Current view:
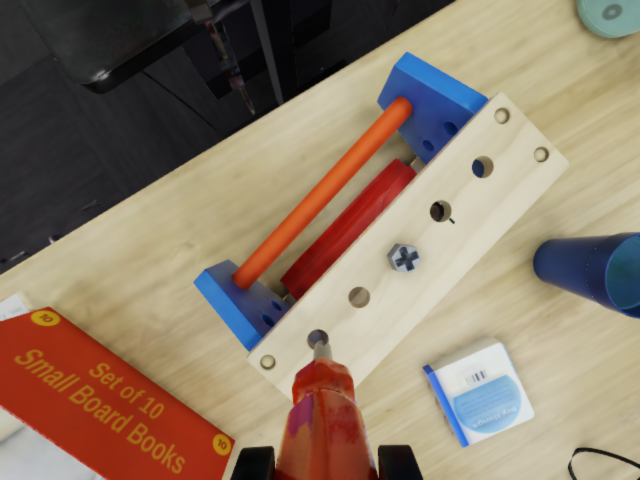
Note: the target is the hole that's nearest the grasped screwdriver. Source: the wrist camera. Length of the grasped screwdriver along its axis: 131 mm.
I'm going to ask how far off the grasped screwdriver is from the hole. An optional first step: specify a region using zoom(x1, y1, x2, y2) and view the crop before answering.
zoom(270, 290, 370, 390)
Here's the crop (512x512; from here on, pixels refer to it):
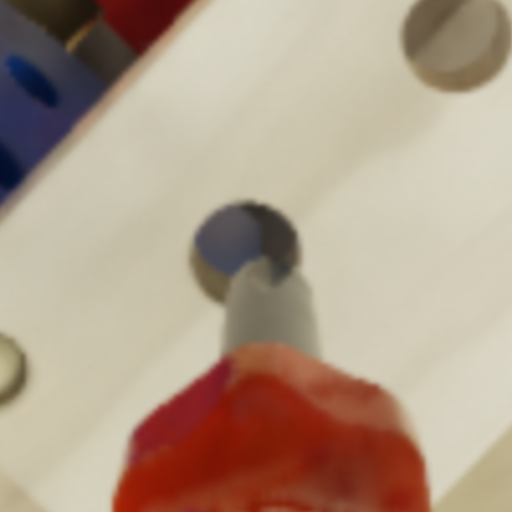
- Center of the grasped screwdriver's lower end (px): (268, 273)
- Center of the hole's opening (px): (246, 256)
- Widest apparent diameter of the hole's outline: 111 px
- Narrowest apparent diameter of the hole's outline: 106 px
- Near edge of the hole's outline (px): (242, 202)
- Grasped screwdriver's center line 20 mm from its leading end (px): (270, 339)
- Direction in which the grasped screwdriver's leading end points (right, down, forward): [0.00, 0.06, 1.00]
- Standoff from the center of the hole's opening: 18 mm
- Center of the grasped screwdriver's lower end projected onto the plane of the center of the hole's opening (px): (263, 211)
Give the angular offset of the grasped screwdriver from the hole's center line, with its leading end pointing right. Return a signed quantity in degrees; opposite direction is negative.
1
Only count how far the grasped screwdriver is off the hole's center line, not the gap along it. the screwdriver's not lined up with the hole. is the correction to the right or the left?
to the left
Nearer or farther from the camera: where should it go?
farther
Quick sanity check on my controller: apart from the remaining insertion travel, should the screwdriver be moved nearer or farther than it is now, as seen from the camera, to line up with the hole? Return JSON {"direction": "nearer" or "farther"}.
{"direction": "farther"}
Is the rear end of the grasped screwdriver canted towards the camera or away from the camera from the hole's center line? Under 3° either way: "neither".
Towards
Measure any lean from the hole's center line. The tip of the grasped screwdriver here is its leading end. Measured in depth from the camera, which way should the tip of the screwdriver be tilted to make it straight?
Toward the camera
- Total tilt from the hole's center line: 7°
